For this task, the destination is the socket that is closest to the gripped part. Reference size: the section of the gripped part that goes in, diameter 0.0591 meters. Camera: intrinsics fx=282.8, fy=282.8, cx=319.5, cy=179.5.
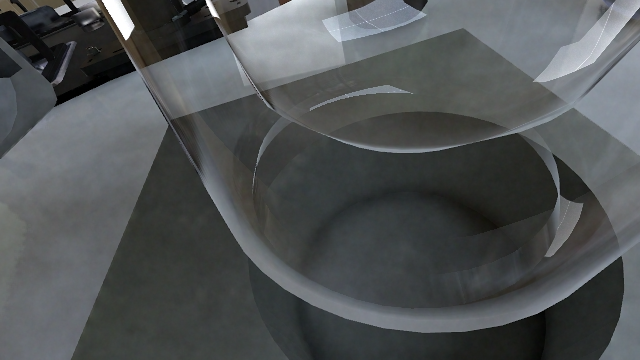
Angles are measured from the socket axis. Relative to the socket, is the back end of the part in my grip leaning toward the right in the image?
Yes

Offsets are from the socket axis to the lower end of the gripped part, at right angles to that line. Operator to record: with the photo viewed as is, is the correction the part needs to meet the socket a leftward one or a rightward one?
Rightward

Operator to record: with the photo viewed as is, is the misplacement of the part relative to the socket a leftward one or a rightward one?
Leftward

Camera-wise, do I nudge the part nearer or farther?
nearer

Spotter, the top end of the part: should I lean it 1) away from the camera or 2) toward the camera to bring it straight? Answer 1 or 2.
2
